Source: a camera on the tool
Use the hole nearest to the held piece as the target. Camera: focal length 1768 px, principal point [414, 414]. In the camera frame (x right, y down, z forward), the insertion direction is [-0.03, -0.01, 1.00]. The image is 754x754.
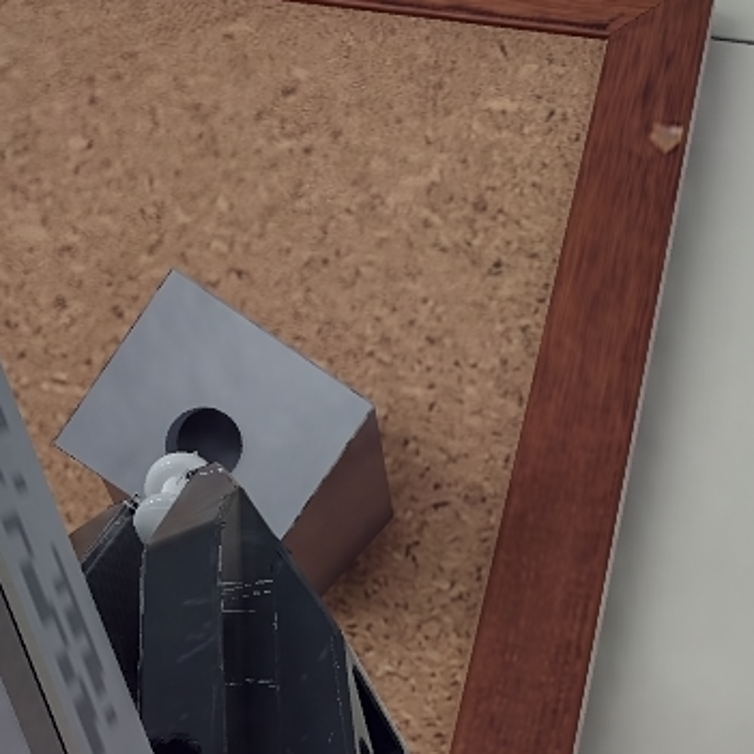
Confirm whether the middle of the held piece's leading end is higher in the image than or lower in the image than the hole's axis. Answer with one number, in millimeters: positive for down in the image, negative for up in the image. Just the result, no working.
0.0
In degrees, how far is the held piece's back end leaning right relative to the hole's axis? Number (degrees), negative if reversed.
-2
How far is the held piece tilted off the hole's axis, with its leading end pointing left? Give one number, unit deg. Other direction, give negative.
-2
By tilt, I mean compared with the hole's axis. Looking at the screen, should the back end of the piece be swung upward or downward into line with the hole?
upward
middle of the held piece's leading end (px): [196, 451]
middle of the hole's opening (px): [203, 445]
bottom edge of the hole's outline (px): [203, 484]
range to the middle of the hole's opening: 23.2 cm
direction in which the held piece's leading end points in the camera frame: [0.01, -0.31, 0.95]
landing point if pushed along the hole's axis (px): [216, 445]
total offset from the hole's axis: 1.7 mm
